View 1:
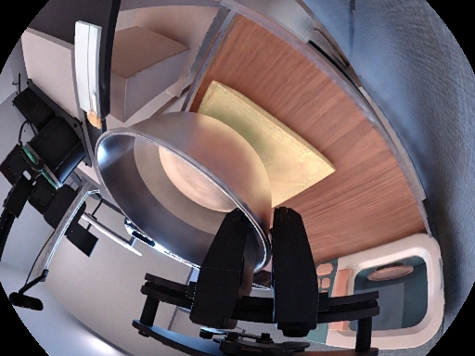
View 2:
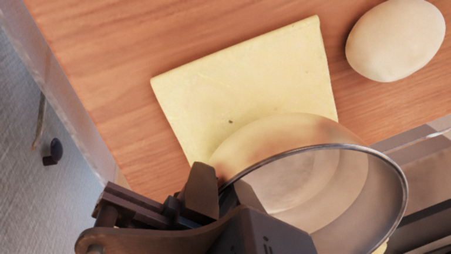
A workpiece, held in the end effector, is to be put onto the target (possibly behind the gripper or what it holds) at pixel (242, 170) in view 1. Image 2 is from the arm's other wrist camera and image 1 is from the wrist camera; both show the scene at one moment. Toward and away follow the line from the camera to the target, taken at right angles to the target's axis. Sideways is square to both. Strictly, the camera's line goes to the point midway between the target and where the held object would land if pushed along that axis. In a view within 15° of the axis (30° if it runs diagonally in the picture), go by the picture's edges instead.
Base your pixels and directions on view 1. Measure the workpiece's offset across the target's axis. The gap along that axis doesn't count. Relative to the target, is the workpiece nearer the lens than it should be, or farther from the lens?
Nearer
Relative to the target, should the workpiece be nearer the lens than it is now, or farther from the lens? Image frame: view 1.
Farther
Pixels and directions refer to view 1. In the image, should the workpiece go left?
No
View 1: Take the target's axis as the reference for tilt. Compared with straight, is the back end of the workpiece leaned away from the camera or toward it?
Toward the camera
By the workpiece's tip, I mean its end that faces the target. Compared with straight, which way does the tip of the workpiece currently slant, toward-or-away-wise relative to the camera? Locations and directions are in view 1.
Away from the camera
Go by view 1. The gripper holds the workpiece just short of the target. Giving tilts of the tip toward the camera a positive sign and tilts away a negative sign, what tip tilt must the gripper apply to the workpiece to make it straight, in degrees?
+5.7°
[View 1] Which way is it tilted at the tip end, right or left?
right
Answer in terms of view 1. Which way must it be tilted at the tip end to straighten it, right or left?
left
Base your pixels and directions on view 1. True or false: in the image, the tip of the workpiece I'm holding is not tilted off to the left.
True
